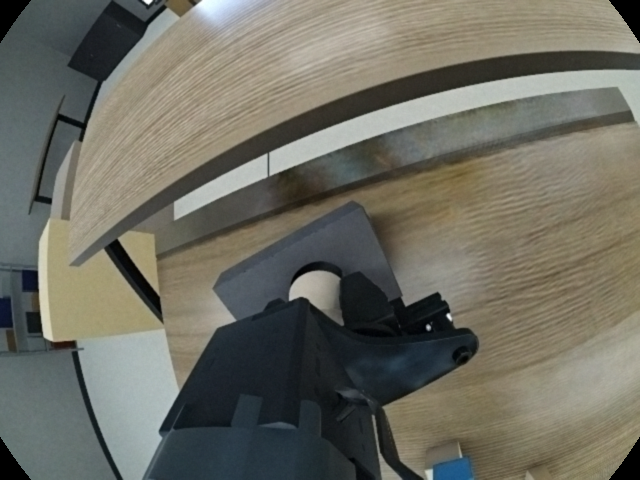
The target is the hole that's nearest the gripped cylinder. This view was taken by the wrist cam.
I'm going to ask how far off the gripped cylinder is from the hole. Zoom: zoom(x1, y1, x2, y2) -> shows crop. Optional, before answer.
zoom(260, 220, 390, 350)
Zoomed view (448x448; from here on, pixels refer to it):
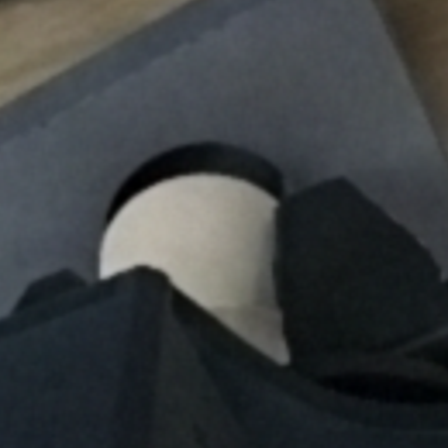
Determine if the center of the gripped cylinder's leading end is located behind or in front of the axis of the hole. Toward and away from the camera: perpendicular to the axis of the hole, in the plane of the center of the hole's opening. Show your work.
Leading end at x=200, y=256, hole at x=203, y=233
Gap along the axis ≈ 11.6 mm
Pushed straight in, it lands at x=191, y=223
Its miss has a component of 11.9 px toward the viewer
Scale that way ≈ 5.33 px/mm
Offset = 11.9 / 5.33 = 2.2 mm
Answer: In front
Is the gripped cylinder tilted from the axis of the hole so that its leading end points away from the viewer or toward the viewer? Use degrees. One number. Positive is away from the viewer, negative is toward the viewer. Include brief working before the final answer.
If it were straight, the gripped cylinder would be seen about 29° from end-on
It's seen about 35° from end-on
Its tail end leans 35 - 29 = 6° away from the viewer, so its leading end points toward the viewer
Answer: -6
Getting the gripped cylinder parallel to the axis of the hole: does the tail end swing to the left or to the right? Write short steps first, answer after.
Leading end at x=200, y=256
10 mm back along its center line: x=203, y=296
If it were straight, that would be at x=208, y=289
The difference has a component of 6.8 px to the left
At about 6.95 px/mm, that's 6.8 / 6.95 = 1.0 mm
Its tail end leans asin(1.0 / 10) = 6° that way, so its leading end points to the right
Answer: Right
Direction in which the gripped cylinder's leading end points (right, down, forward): [-0.05, -0.39, 0.92]
